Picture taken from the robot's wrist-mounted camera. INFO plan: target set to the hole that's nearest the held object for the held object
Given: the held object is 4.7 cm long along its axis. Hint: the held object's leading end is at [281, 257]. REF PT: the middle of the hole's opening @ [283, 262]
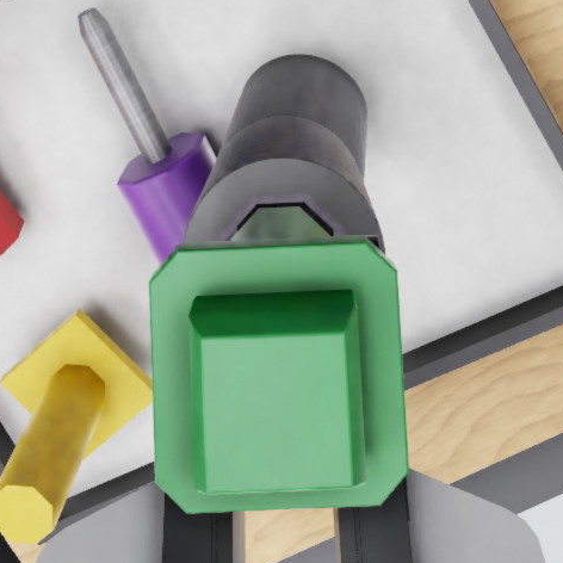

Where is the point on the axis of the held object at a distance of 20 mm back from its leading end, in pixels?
[279, 308]
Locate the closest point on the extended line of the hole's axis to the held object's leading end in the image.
[282, 283]
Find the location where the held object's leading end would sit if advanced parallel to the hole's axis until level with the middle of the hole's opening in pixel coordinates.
[282, 238]
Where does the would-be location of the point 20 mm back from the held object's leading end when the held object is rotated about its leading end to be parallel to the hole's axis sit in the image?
[279, 305]
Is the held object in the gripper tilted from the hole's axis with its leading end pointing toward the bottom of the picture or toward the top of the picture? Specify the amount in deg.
Up, 1.1 deg
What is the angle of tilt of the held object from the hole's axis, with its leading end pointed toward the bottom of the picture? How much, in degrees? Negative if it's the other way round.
-1.1
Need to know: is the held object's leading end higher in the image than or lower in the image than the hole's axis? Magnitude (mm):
Higher, 3.2 mm
